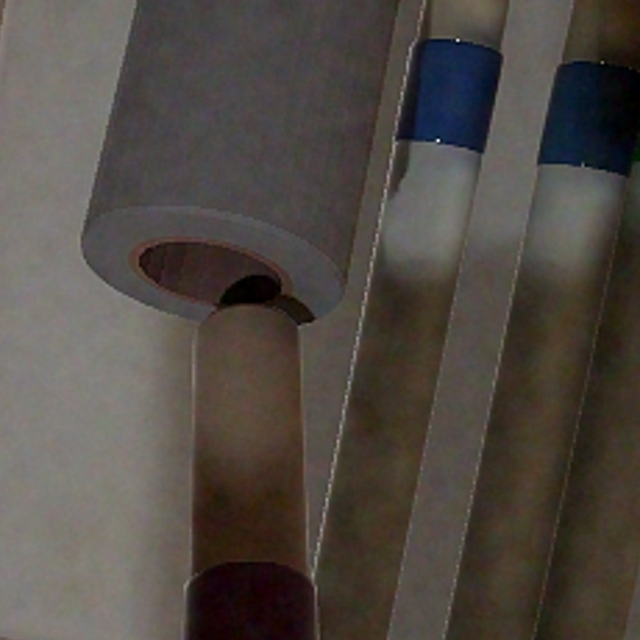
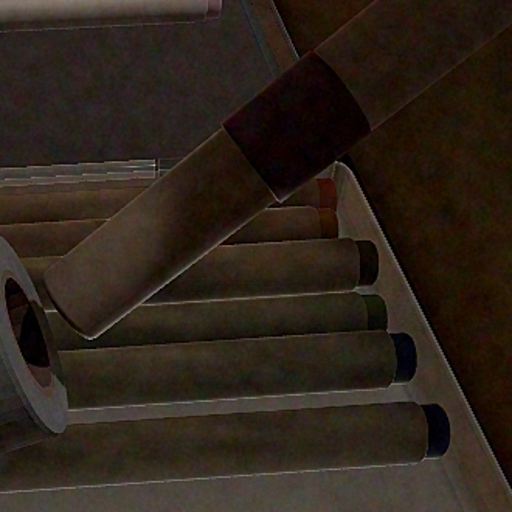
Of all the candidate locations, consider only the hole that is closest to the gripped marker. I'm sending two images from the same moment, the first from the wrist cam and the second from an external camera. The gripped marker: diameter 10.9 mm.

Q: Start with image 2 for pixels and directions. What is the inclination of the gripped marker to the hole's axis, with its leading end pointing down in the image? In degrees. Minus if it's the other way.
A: 18.3

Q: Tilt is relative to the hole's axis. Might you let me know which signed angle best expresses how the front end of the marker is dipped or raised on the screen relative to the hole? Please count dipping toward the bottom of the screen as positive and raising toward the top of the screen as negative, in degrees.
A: +18.3°

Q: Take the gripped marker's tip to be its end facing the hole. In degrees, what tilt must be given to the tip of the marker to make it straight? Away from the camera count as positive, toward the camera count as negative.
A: -1.7°

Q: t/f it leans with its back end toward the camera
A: true

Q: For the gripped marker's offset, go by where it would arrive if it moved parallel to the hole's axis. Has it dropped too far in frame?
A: No

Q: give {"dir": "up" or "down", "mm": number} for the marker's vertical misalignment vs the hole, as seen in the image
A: {"dir": "up", "mm": 1.2}

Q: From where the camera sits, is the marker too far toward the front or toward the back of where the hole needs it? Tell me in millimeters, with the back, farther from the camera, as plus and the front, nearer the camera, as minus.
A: +4.5 mm

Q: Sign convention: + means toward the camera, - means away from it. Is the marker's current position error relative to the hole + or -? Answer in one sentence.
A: The error is -.
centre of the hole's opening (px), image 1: (210, 274)
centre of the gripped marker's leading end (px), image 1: (246, 331)
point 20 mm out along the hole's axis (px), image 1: (166, 482)
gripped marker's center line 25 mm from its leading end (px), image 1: (249, 575)
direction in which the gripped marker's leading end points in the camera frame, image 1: [0.03, -0.87, 0.50]
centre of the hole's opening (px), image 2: (28, 333)
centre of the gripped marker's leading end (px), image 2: (64, 309)
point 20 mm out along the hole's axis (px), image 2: (197, 274)
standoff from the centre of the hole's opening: 0.0040 m
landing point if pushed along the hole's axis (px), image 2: (33, 320)
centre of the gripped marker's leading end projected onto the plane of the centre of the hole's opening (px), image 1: (254, 291)

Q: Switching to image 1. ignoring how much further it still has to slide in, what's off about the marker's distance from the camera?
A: it's too far
